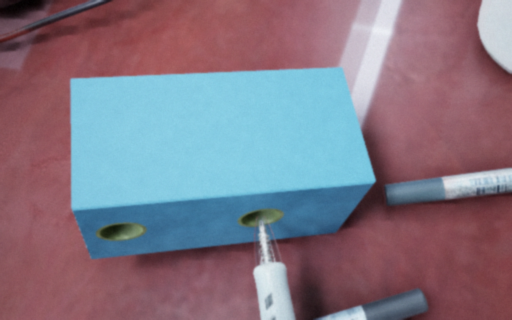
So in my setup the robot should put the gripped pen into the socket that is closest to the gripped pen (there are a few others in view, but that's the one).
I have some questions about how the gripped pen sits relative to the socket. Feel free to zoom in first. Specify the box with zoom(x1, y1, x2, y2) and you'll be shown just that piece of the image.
zoom(170, 160, 330, 320)
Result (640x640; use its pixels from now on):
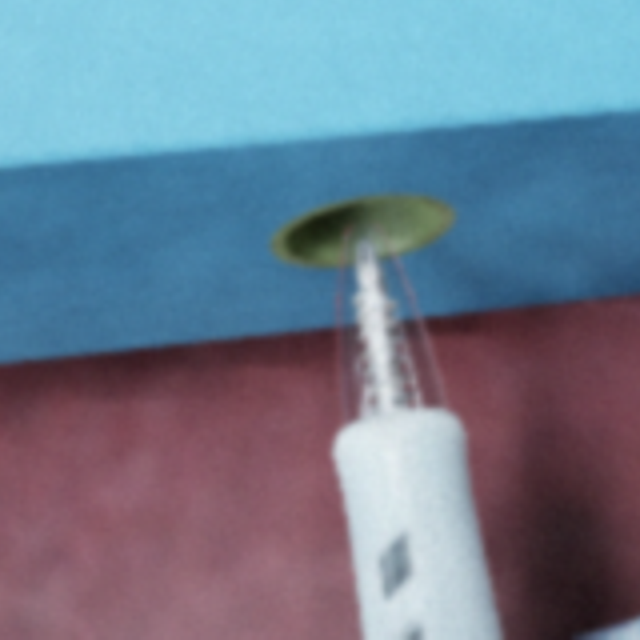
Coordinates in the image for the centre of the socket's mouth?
(362,232)
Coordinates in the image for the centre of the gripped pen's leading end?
(362,226)
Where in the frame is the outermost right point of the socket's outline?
(441,217)
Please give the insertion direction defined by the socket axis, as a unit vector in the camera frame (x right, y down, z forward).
[-0.16, -0.88, 0.45]
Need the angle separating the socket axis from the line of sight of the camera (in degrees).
69 degrees
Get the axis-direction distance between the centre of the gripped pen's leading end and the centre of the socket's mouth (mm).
1.2 mm
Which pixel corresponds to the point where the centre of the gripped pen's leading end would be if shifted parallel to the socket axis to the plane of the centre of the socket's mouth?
(360,213)
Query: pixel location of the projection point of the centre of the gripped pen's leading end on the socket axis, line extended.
(365,245)
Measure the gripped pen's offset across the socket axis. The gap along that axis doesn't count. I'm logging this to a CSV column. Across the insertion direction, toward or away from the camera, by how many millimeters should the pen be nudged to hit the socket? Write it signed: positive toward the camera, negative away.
-4.6
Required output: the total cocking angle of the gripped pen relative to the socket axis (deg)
2 degrees
